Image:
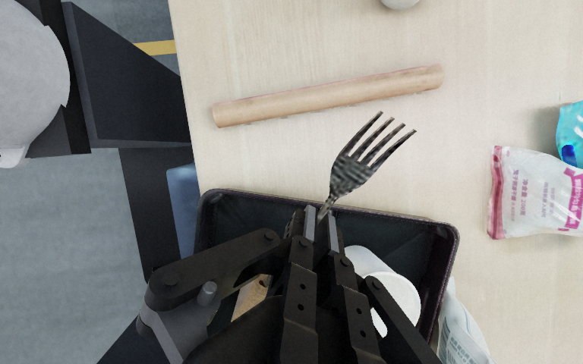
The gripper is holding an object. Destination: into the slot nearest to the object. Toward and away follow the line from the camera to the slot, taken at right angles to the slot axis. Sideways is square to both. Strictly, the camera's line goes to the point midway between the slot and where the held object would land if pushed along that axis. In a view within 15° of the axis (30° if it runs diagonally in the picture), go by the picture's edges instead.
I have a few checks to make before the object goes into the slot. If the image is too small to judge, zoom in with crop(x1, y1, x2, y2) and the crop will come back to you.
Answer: crop(220, 240, 320, 340)
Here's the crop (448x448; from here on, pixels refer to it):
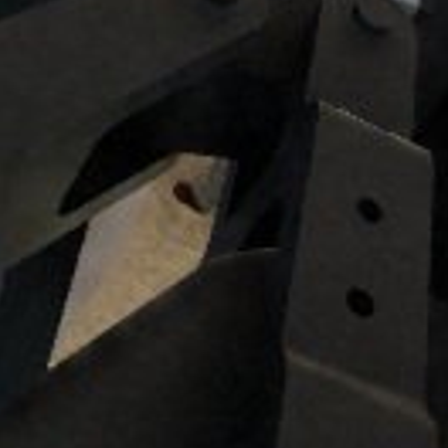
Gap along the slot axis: 2.0 mm
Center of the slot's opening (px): [201, 201]
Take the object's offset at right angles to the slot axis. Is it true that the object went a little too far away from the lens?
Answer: No
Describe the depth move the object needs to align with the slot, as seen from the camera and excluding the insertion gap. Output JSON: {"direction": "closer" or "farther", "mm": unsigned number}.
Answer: {"direction": "farther", "mm": 1.9}
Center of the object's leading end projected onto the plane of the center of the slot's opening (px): [203, 214]
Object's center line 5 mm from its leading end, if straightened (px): [215, 195]
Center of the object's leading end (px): [206, 208]
